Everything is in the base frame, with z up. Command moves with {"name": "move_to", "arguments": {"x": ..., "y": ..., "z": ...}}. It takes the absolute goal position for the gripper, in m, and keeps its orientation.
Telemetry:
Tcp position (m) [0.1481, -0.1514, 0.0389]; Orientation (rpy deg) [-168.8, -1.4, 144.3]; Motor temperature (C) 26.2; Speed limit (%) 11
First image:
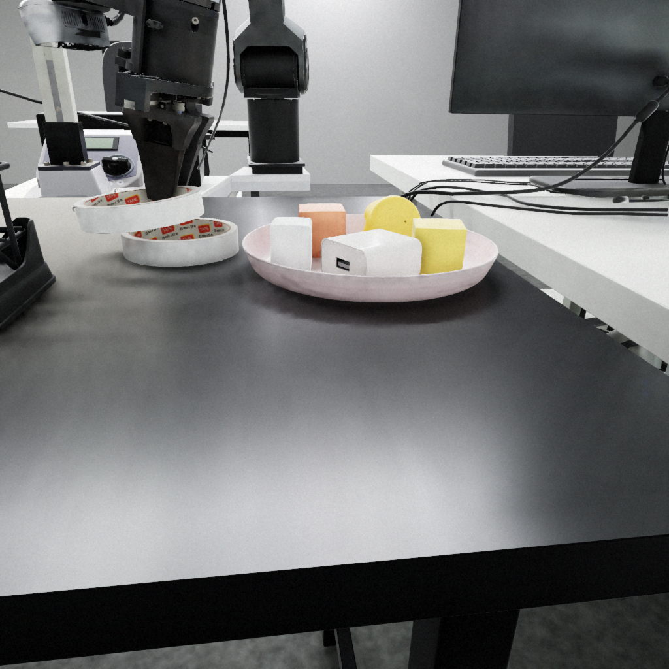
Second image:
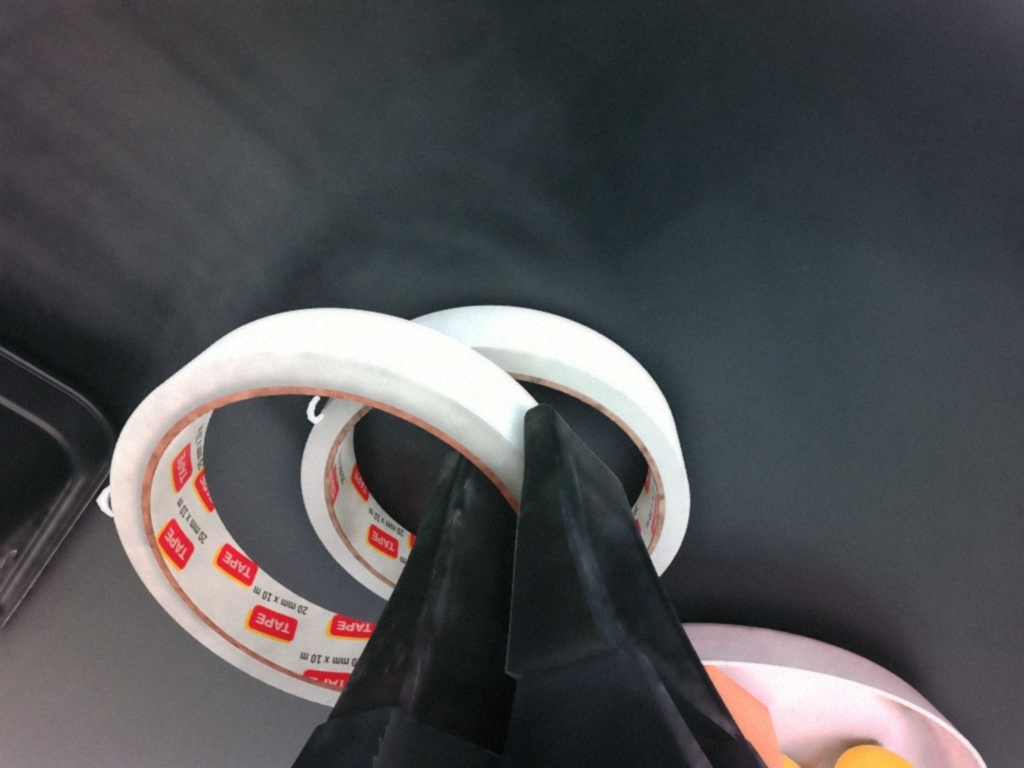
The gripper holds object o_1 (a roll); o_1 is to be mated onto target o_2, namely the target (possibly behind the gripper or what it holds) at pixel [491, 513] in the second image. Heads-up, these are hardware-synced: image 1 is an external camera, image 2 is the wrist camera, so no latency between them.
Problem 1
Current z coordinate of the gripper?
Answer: 0.0389 m
